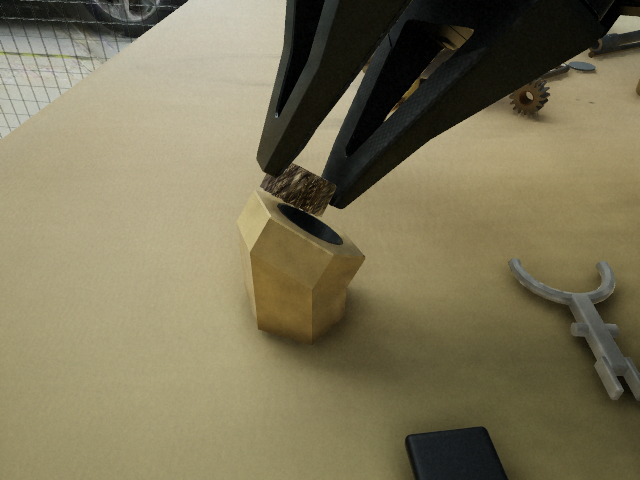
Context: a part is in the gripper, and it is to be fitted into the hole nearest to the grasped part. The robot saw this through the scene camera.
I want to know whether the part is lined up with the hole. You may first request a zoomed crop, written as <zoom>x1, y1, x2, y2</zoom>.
<zoom>170, 80, 380, 290</zoom>
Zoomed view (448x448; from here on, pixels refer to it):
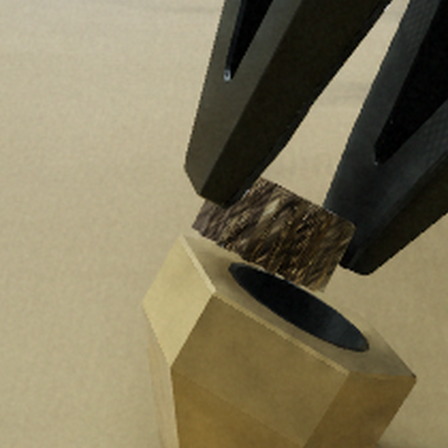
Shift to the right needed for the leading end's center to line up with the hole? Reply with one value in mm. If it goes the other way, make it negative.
8.7
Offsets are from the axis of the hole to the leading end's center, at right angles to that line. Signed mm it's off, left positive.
8.7 mm
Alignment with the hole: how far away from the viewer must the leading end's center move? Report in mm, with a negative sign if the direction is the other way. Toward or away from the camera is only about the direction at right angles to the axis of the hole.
3.0
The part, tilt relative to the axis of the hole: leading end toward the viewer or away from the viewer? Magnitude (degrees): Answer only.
toward, 7 deg
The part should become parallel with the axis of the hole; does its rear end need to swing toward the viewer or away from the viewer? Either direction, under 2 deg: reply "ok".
toward
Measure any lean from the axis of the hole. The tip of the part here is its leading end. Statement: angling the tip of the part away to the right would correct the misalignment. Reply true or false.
false
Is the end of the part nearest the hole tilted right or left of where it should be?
right
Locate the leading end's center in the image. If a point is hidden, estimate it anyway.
(257, 259)
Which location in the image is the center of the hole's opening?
(299, 306)
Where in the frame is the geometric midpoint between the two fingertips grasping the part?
(272, 221)
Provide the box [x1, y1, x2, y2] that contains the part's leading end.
[191, 226, 322, 293]
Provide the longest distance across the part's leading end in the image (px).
147 px
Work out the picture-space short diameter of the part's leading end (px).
13 px
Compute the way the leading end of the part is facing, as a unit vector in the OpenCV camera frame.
[-0.45, 0.88, 0.13]
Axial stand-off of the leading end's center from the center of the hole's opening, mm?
3.4 mm
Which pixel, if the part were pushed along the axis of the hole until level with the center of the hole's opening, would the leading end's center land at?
(246, 279)
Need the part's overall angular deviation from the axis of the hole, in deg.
8 deg
